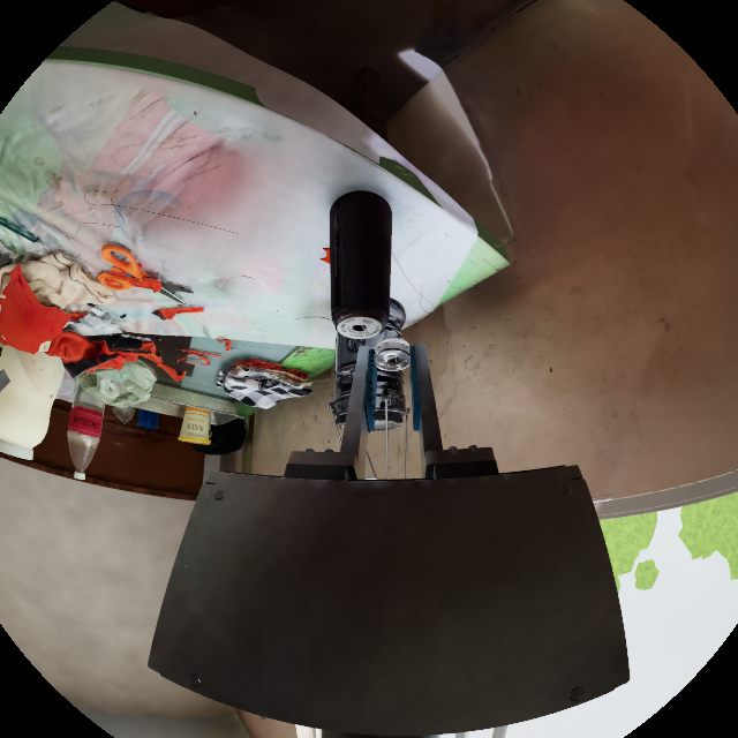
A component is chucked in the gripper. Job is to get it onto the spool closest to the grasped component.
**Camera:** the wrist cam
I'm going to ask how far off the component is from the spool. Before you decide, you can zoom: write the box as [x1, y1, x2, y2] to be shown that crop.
[300, 230, 490, 420]
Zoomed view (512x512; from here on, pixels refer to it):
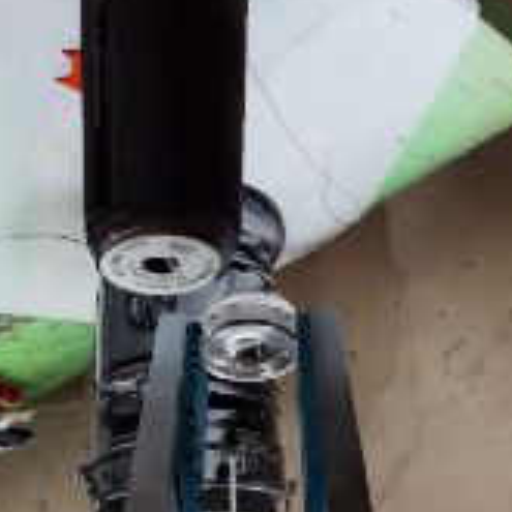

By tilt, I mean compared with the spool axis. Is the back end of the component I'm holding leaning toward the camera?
Yes.

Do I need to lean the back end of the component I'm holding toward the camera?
No.

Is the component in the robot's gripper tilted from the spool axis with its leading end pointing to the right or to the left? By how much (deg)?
1° right

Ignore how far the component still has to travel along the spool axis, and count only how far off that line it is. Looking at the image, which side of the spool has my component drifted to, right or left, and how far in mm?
Right, 19.1 mm

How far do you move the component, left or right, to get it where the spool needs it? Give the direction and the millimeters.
19.1 mm left

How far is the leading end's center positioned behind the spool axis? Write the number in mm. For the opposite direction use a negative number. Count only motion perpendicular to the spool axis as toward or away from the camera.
-5.3

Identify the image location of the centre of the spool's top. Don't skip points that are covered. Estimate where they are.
[163, 264]

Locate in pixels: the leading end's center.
[247, 317]

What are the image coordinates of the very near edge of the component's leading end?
[249, 287]

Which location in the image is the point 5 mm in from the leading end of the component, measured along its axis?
[248, 336]

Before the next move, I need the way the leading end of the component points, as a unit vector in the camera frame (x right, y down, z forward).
[0.02, -0.84, 0.54]

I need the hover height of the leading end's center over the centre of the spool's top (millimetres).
16.5

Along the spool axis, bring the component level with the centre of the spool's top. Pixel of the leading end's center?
[245, 252]
